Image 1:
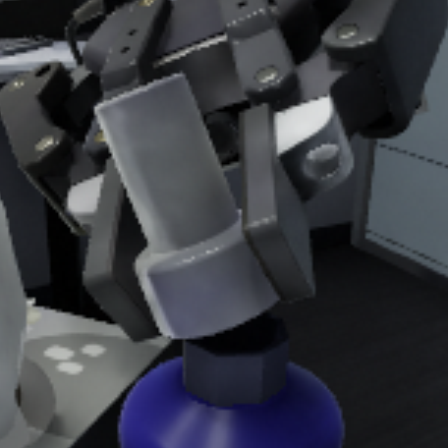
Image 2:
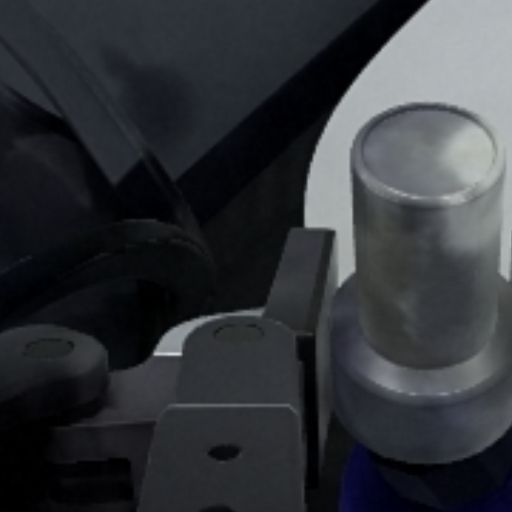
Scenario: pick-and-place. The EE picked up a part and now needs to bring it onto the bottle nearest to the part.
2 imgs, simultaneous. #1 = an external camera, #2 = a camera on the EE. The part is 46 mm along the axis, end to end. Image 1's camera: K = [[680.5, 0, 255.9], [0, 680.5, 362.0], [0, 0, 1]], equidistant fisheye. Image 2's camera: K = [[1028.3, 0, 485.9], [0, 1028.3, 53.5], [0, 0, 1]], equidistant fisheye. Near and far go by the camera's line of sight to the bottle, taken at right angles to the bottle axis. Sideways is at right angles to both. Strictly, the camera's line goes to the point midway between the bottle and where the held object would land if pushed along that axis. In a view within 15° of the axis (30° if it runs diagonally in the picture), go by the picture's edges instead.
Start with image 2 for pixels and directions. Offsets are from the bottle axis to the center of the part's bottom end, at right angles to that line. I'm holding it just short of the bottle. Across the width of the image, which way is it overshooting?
To the right.
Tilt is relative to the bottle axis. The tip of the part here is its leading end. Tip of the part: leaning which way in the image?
Left
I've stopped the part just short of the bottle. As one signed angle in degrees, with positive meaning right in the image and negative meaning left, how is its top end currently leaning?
20°
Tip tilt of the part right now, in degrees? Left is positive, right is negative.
+20°
